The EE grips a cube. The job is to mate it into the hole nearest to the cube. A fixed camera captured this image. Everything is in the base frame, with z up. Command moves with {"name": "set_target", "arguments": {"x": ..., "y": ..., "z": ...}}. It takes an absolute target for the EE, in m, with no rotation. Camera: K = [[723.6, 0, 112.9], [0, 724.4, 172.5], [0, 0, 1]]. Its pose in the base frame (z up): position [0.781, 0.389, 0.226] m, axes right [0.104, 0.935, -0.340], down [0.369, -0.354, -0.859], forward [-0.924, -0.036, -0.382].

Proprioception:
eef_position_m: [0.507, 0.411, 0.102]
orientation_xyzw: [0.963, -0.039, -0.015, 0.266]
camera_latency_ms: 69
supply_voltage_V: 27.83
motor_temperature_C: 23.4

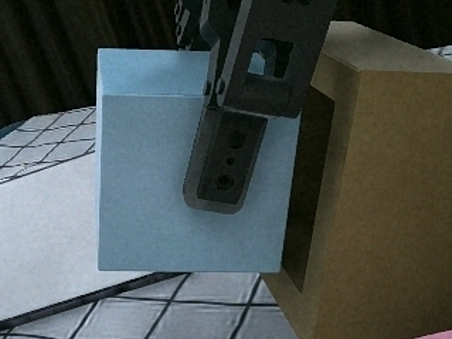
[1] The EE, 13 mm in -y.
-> {"name": "set_target", "arguments": {"x": 0.507, "y": 0.398, "z": 0.102}}
